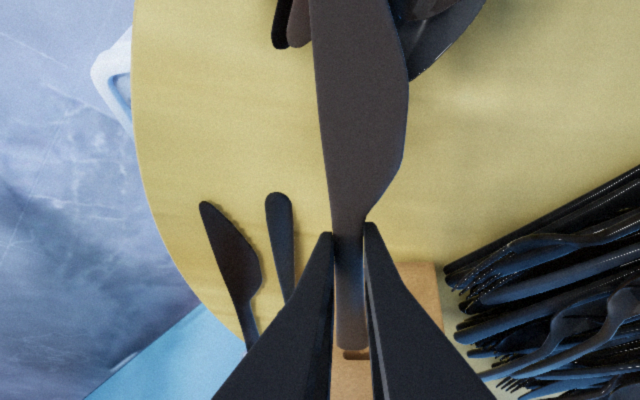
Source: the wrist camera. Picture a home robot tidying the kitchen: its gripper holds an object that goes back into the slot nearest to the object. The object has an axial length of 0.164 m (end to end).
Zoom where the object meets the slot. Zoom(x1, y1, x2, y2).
zoom(300, 270, 400, 370)
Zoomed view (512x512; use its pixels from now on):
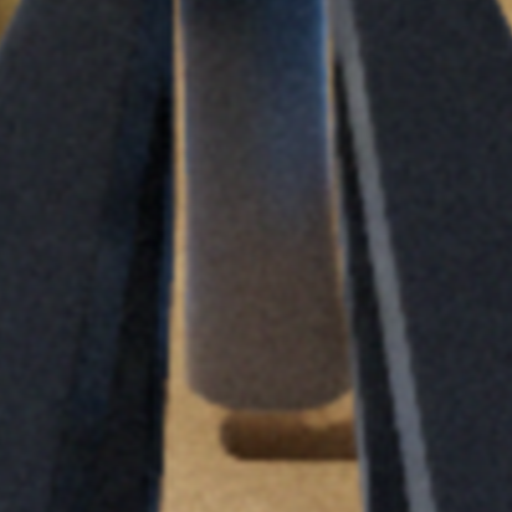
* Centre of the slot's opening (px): [307, 433]
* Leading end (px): [271, 389]
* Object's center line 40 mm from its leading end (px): [261, 113]
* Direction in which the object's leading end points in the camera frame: [0.07, 0.69, 0.72]
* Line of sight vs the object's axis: 27°
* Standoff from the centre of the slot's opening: 0.9 cm
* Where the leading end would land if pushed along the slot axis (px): [272, 431]

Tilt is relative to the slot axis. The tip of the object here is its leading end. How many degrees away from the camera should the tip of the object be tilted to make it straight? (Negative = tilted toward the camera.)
4°

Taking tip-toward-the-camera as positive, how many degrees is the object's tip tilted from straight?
4 degrees

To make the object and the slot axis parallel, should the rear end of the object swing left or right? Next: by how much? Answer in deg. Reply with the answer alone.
0°
